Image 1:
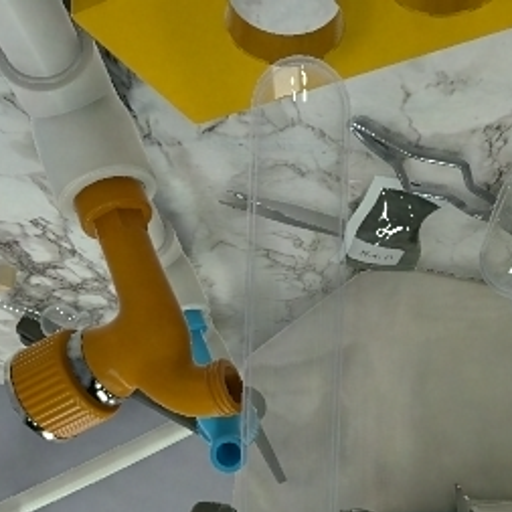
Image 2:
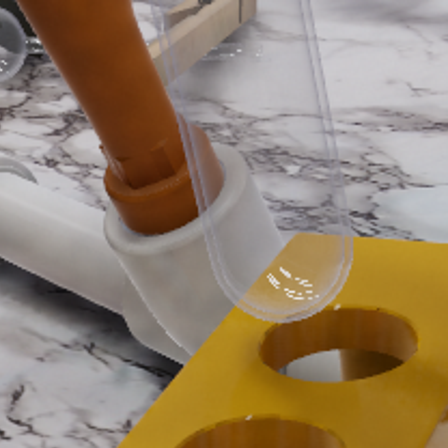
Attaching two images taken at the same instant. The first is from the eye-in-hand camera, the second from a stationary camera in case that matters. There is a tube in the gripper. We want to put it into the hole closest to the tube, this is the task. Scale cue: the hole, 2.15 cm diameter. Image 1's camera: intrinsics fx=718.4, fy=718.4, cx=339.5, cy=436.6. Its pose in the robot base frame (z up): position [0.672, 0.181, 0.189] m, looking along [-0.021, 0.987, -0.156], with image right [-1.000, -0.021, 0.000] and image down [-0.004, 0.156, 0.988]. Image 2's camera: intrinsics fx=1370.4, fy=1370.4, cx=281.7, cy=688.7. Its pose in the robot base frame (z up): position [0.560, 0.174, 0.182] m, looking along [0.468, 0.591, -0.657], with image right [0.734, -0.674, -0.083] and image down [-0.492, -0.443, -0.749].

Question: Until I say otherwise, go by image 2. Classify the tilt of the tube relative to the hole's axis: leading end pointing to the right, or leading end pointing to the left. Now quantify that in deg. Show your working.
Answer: Leading end at [296, 318]
30 mm back along its center line: [248, 89]
If it were straight, that would be at [277, 95]
The difference has a component of 30.1 px to the left
At about 7.91 px/mm, that's 30.1 / 7.91 = 3.8 mm
Its tail end leans asin(3.8 / 30) = 7° that way, so its leading end points to the right
So: 7° right

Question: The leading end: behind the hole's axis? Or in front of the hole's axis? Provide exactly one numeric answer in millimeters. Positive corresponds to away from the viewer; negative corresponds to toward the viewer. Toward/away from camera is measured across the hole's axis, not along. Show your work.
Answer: Image 2: leading end at [296, 318], hole at [339, 342]
Image 1: leading end at [303, 60], hole at [284, 26]
Let g be the gap along the axis, d the offset away from image 2's camera, and s the offset to the right in image 2
s ≈ -5.7 mm
In image 2 it looks 3.6 mm out along the axis: 0.89 g + 0.46 d + 0.01 s = 3.6
In image 1 it looks 3.7 mm across the axis (right is positive): -0.62 d - 0.79 s = 3.7
Solving: g = 3.4 mm, d = 1.3 mm
So: +1.3

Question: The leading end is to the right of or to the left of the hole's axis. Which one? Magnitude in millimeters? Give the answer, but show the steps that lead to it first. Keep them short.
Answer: Leading end at [296, 318], hole at [339, 342]
Gap along the axis ≈ 3.4 mm
Pushed straight in, it lands at [297, 340]
Its miss has a component of 40.9 px to the left
Scale that way ≈ 7.15 px/mm
Offset = 40.9 / 7.15 = 5.7 mm
So: 5.7 mm left

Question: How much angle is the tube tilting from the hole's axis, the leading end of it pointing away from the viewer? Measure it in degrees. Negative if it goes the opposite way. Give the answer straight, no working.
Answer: -11
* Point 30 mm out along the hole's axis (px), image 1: [282, 175]
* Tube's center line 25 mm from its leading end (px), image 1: [298, 192]
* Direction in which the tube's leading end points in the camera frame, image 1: [0.04, -1.00, -0.07]
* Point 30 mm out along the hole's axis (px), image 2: [325, 122]
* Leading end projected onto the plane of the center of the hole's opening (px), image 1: [303, 44]

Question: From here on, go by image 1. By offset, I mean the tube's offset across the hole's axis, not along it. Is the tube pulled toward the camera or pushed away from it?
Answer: pushed

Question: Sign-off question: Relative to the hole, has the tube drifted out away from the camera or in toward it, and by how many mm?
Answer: Out away from the camera, 4.7 mm

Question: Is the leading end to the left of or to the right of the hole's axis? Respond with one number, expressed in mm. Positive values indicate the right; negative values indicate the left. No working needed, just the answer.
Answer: +3.6

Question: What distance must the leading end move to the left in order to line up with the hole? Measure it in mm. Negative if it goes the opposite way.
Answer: +3.6

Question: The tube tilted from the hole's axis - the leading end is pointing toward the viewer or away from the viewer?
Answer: Toward

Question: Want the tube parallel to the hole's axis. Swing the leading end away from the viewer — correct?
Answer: Yes
